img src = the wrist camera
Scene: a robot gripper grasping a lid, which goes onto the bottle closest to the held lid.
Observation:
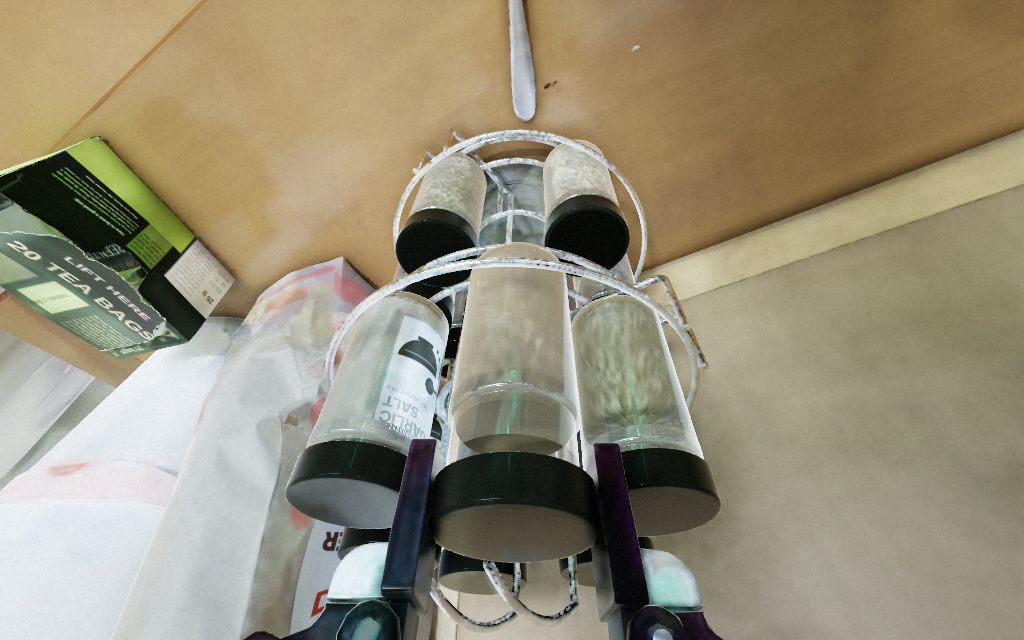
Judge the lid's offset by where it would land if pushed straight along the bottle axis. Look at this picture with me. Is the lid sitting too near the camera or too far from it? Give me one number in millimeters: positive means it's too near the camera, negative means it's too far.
+2.2 mm

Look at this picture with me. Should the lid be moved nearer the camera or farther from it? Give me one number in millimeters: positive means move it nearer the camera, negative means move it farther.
-2.2 mm

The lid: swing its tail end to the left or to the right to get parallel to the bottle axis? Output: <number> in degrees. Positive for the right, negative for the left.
0

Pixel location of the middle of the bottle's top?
(513, 432)

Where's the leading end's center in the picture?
(514, 490)

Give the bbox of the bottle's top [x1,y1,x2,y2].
[455, 399, 571, 460]

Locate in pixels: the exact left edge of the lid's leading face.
(434, 487)

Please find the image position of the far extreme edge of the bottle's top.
(513, 461)

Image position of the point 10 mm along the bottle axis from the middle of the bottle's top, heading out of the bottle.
(512, 462)

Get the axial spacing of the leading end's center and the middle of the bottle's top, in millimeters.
19.5

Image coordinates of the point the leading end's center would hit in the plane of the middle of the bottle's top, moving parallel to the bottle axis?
(515, 429)

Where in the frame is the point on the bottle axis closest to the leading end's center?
(512, 493)

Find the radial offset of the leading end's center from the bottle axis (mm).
2.3
